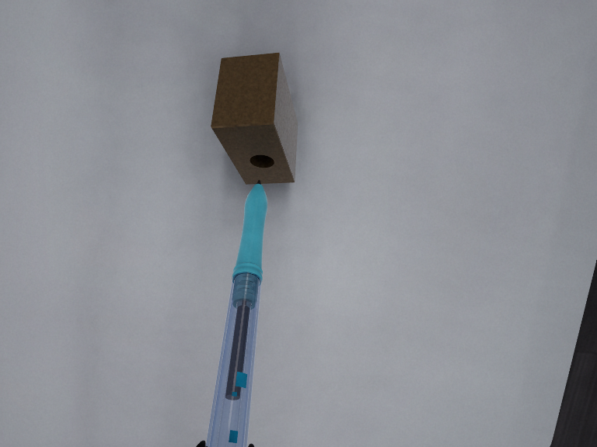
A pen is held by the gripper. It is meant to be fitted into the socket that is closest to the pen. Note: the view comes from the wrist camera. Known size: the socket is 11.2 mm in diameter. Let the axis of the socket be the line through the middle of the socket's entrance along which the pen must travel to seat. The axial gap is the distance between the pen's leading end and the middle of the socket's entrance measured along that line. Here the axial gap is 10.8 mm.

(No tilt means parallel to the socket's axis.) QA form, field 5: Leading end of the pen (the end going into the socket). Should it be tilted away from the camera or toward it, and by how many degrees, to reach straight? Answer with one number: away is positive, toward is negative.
-22.6°
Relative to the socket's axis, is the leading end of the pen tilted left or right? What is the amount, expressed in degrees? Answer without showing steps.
1.2 degrees right
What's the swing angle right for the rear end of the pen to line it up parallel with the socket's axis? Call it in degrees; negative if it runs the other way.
1.2
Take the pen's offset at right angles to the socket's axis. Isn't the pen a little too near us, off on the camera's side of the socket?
Yes
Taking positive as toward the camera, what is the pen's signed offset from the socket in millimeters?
+2.1 mm
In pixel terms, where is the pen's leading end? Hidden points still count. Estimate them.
(259, 180)
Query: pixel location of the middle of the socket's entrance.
(262, 161)
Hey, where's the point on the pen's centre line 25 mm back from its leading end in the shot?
(254, 219)
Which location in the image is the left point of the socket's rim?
(249, 160)
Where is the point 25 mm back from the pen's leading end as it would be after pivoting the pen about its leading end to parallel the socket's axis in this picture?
(254, 232)
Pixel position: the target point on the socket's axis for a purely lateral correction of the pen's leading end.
(260, 182)
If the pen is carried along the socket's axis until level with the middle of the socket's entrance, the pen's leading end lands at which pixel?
(261, 159)
